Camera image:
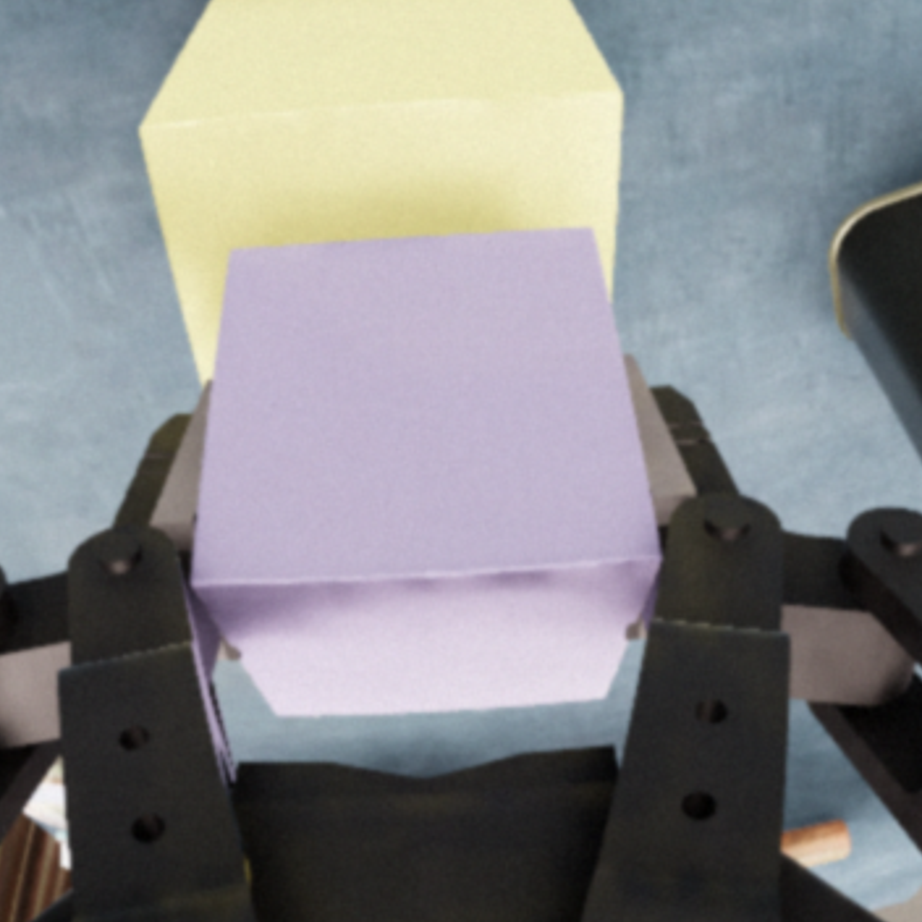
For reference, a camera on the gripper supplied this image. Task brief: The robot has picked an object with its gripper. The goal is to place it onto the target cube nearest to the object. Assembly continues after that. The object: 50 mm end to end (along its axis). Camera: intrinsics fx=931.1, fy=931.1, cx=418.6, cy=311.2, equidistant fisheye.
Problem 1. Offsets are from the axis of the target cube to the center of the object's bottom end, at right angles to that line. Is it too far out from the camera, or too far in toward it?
Too far out from the camera, 3.0 mm.

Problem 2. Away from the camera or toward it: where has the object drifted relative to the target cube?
Away from it

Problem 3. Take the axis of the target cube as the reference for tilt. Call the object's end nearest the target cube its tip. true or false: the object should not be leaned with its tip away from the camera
false

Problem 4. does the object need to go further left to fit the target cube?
yes

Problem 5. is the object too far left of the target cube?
no

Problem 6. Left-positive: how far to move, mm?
3.6 mm
